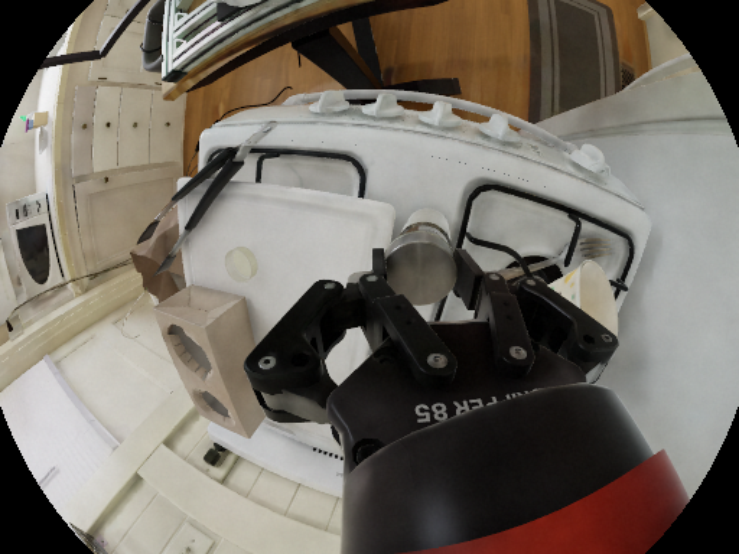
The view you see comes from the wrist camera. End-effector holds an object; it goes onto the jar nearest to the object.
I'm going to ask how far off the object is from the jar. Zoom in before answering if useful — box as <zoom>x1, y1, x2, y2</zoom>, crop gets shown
<zoom>360, 160, 510, 310</zoom>
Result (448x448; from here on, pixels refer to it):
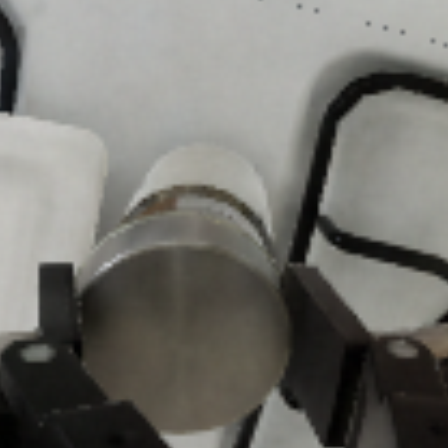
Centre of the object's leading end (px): (178, 311)
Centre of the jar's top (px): (189, 285)
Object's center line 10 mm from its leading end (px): (179, 336)
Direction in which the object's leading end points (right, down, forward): [0.13, -0.53, 0.84]
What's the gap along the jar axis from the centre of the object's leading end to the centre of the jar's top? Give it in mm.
Unclear from this far: about 9 to 29 mm. A closer look would help.
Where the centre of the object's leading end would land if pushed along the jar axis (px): (185, 276)
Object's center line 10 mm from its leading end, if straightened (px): (174, 329)
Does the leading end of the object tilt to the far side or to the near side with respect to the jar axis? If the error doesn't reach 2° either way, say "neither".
Near side
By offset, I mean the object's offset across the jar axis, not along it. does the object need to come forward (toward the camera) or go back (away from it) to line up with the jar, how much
back, 2.0 mm
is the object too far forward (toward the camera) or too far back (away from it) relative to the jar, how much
too far forward, 2.0 mm
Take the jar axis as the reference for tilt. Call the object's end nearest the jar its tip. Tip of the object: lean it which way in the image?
Right
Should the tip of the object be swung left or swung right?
It should be swung right.
